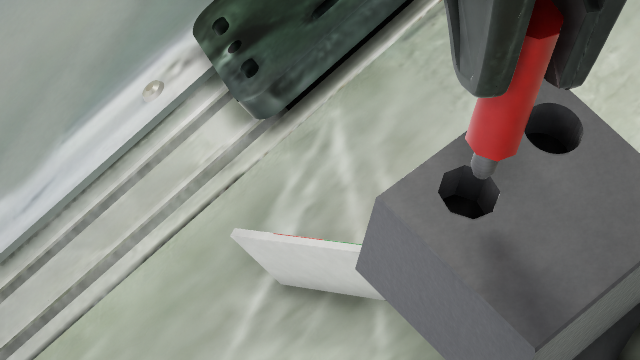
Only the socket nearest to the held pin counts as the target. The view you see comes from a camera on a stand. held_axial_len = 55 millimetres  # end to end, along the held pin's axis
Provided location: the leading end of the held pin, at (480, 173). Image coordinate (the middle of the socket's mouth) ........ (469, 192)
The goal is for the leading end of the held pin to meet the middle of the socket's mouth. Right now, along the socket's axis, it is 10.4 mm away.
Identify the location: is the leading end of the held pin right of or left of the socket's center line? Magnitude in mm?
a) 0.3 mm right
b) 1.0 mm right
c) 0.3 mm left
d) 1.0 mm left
b
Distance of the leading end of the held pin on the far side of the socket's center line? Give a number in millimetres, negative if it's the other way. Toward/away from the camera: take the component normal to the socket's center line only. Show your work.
Leading end at (480, 173), socket at (469, 192)
Gap along the axis ≈ 10.4 mm
Pushed straight in, it lands at (471, 197)
Its miss has a component of 4.0 px closer to the camera
Scale that way ≈ 3.51 px/mm
Offset = 4.0 / 3.51 = 1.1 mm
Answer: -1.1
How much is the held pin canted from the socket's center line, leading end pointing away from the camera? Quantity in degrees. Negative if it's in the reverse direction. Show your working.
If it were straight, the held pin would be seen about 35° from end-on
It's seen about 39° from end-on
Its tail end leans 39 - 35 = 4° farther from the camera, so its leading end points closer to the camera
Answer: -4
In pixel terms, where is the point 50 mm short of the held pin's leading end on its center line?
(529, 31)
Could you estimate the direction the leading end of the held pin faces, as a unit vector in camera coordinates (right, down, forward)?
[-0.13, 0.59, 0.80]
